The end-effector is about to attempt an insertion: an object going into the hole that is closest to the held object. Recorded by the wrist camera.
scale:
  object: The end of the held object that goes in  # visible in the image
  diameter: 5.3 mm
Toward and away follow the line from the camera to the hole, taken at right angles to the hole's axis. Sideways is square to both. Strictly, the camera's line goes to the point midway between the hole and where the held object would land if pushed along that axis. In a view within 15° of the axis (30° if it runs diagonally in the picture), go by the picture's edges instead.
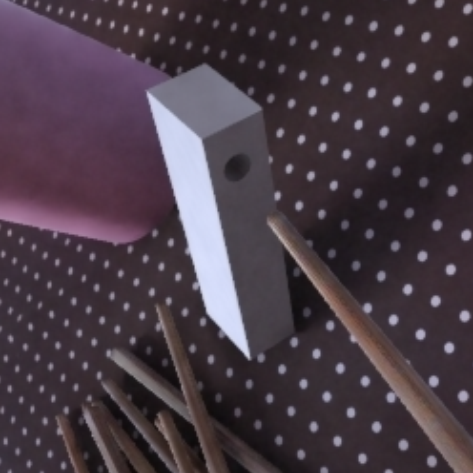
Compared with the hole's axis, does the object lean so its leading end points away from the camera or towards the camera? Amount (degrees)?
Away, 6 degrees
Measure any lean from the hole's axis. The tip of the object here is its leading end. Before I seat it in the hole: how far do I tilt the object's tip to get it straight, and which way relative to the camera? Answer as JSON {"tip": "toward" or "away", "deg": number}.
{"tip": "toward", "deg": 6}
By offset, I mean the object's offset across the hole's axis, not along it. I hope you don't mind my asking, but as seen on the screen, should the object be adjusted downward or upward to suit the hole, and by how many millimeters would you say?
Upward, 3.6 mm
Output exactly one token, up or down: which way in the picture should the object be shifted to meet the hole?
up
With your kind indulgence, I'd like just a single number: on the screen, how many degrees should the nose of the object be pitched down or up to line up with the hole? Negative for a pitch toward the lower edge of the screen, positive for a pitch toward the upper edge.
-6°
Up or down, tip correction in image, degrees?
Down 6°
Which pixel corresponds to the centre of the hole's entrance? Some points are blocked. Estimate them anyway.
(237,167)
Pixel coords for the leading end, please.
(274,217)
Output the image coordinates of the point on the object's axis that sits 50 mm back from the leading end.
(367,333)
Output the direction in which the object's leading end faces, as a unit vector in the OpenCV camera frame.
[-0.49, -0.63, 0.60]
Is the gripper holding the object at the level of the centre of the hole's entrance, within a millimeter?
No
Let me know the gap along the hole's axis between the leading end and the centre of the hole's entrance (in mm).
21.9 mm
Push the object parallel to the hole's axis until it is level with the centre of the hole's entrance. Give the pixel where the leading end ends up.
(231,178)
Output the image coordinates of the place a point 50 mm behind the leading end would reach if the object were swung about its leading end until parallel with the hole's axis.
(391,323)
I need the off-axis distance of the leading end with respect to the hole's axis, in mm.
3.8 mm
